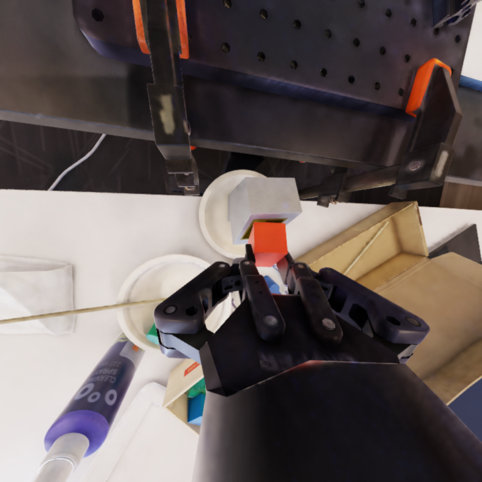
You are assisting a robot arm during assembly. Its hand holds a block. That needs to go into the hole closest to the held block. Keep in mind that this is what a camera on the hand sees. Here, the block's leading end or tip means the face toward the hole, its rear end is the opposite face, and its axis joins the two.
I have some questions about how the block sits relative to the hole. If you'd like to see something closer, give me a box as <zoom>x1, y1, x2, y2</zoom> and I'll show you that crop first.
<zoom>210, 180, 320, 290</zoom>
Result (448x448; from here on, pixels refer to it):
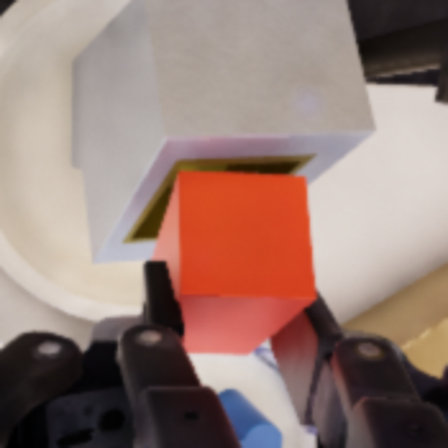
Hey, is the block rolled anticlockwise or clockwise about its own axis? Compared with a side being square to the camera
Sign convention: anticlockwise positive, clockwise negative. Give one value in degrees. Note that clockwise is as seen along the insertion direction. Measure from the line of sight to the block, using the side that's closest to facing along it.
-12
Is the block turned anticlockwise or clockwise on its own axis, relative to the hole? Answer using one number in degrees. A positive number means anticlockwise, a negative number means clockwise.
7
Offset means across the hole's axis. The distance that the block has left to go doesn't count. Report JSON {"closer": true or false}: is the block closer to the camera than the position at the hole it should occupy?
{"closer": true}
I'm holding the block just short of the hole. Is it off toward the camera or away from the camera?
It's off toward the camera.
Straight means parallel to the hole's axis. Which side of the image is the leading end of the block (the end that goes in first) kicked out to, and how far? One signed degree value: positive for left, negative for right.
-7°
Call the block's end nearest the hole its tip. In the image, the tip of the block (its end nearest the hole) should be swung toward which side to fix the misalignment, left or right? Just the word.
left
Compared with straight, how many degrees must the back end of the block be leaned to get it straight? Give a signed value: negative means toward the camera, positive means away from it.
+7°
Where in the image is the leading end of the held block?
(216, 223)
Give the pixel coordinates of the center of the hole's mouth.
(204, 206)
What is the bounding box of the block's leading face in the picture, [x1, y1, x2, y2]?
[150, 169, 306, 261]
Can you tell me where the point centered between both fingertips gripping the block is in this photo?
(220, 296)
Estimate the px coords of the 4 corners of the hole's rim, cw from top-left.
(180, 166), (302, 161), (220, 234), (129, 239)
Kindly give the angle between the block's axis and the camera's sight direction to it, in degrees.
67°
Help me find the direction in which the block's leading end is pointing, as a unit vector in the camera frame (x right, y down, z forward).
[0.01, -0.94, 0.35]
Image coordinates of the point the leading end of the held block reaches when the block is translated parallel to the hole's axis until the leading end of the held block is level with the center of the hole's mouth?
(212, 195)
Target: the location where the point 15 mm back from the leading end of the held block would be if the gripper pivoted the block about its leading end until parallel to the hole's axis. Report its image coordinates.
(225, 278)
